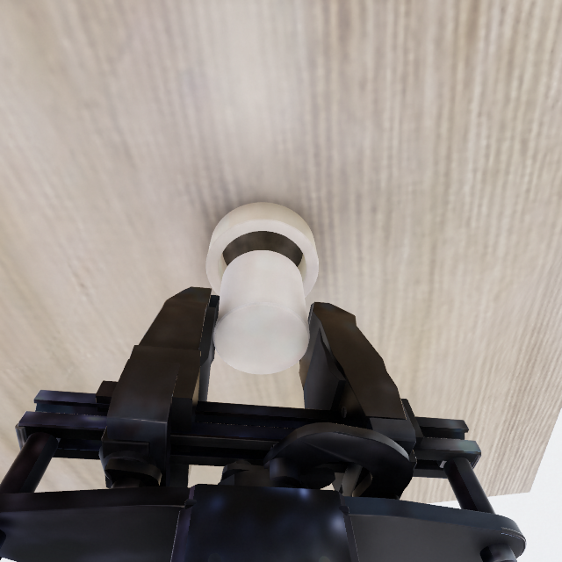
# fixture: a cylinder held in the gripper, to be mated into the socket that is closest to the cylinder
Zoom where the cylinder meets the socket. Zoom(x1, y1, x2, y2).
zoom(160, 170, 370, 380)
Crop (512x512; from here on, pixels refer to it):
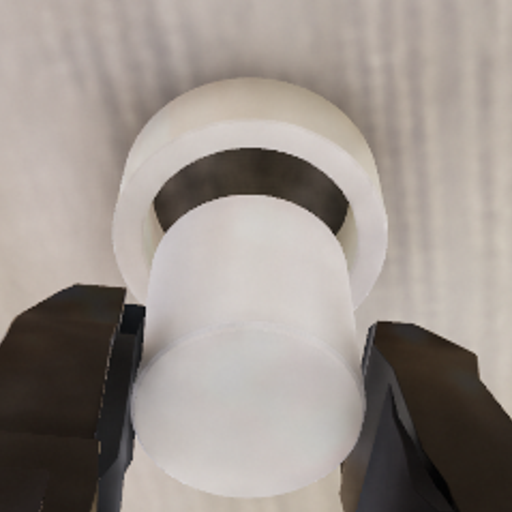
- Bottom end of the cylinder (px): (249, 279)
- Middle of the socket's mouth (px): (251, 245)
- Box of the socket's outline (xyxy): [142, 149, 357, 330]
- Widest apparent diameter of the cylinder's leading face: 196 px
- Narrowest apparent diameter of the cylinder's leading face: 162 px
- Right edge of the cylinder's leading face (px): (347, 280)
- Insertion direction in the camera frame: [-0.03, -0.56, 0.82]
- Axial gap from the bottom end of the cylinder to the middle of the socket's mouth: 0.0038 m
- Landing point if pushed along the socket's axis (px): (249, 265)
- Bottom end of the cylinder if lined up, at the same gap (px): (251, 259)

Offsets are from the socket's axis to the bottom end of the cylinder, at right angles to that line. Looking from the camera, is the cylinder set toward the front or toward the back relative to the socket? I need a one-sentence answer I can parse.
It is set toward the back.

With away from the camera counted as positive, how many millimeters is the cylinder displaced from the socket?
3.5 mm

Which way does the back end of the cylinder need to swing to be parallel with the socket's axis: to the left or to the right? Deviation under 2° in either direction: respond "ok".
ok
